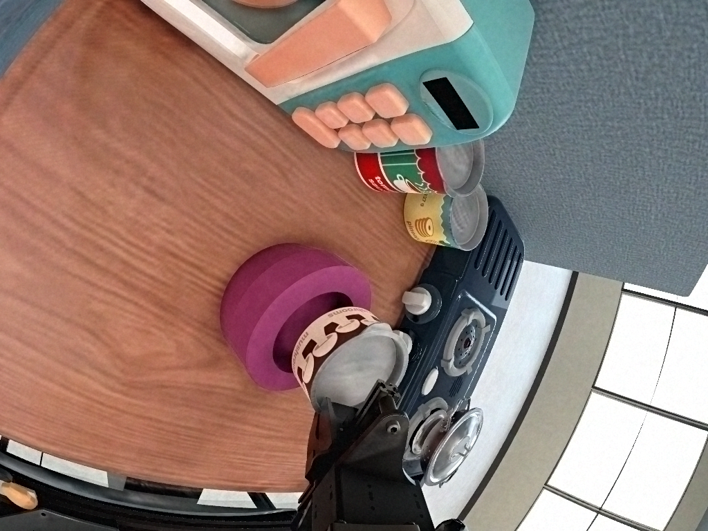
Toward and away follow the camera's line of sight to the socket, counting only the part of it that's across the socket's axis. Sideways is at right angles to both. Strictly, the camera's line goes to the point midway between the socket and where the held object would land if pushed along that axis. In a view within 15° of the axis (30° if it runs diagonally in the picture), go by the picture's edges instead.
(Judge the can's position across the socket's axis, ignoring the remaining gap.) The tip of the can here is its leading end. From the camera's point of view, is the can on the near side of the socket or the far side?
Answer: The far side.

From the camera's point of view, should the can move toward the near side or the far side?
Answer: Toward the near side.

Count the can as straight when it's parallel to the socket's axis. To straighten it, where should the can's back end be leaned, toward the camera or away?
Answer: It should be leaned away from the camera.

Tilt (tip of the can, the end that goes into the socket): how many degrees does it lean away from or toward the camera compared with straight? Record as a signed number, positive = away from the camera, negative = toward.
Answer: 16°

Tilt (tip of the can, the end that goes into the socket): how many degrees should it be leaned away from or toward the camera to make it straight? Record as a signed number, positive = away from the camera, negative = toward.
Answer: -16°

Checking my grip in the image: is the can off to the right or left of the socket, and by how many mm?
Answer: Right, 2.9 mm

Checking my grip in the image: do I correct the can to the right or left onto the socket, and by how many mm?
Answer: Left, 2.9 mm

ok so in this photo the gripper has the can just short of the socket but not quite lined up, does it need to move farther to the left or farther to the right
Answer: farther to the left

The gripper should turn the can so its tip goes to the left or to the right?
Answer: So the tip goes to the left.

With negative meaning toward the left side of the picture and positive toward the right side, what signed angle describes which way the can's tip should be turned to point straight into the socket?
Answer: -4°

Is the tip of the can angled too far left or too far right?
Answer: Too far right
